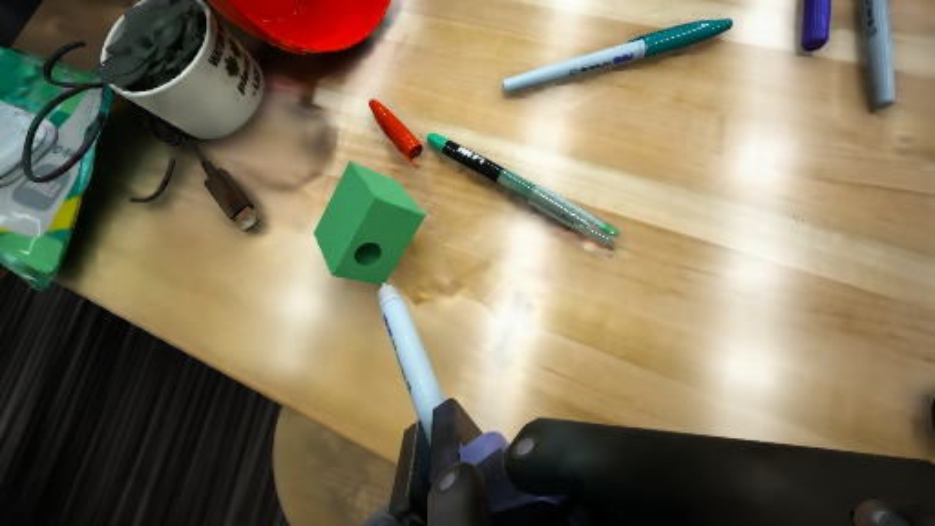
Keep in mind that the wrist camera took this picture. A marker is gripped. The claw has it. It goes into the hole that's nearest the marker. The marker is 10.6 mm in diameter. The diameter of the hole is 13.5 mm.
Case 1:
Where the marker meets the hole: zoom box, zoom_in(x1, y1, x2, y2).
zoom_in(300, 170, 490, 360)
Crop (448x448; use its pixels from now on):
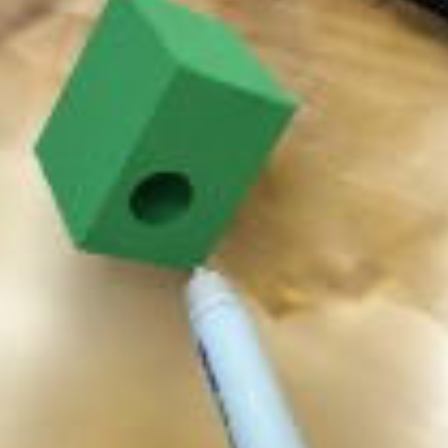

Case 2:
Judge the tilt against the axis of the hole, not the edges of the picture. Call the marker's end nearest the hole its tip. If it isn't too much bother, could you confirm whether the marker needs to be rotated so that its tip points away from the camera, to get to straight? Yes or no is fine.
No

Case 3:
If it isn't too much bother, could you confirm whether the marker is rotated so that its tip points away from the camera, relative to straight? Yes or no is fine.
Yes

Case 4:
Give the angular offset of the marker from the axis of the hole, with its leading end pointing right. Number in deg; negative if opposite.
5

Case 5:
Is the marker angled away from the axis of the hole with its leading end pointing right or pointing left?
Right

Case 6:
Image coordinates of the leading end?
(197, 267)

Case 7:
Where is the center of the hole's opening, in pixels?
(161, 198)

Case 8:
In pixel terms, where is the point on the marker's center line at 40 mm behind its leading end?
(254, 415)

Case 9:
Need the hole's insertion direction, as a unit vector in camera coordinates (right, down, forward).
[-0.49, -0.58, 0.66]

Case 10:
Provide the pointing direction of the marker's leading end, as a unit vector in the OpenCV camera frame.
[-0.39, -0.57, 0.72]

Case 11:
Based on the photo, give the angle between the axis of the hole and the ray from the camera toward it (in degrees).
40 degrees

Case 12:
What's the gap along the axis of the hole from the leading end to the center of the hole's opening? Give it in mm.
21.0 mm

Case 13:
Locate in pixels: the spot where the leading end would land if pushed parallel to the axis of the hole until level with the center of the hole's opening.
(164, 206)
